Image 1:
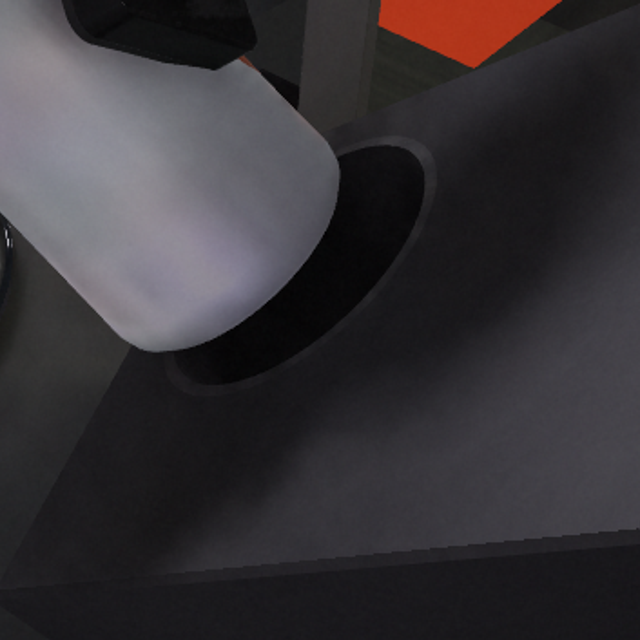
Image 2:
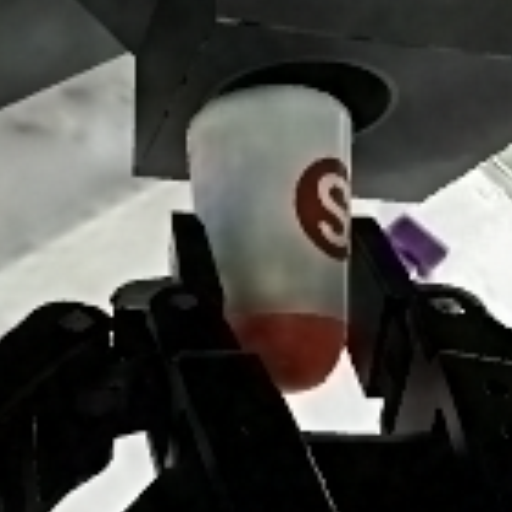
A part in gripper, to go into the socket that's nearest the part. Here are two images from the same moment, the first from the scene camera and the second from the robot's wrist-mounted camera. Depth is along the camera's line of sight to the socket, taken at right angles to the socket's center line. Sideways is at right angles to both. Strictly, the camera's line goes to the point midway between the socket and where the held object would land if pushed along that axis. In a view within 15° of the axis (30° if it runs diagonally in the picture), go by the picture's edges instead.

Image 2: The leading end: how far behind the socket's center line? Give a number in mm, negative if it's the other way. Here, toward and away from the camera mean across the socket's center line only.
-2.8

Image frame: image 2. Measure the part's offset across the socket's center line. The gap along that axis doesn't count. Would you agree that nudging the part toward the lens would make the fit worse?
Yes

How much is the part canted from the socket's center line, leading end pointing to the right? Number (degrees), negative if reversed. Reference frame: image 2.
-1

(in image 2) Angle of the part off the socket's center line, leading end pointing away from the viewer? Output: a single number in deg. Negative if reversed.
-1

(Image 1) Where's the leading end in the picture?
(239, 254)

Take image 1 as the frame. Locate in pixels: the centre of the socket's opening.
(293, 259)

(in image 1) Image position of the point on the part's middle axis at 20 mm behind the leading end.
(130, 141)

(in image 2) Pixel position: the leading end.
(267, 118)

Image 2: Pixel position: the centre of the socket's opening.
(296, 109)

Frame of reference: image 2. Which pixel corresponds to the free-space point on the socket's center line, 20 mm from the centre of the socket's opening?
(298, 195)

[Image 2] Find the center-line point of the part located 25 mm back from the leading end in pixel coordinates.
(270, 228)

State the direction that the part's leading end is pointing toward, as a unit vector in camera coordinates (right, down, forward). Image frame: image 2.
[0.01, -0.98, 0.20]

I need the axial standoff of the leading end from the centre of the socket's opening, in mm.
3.1

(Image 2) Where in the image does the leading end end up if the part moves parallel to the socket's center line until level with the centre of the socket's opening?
(267, 105)

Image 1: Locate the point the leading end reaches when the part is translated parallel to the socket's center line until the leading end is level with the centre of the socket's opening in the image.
(255, 270)
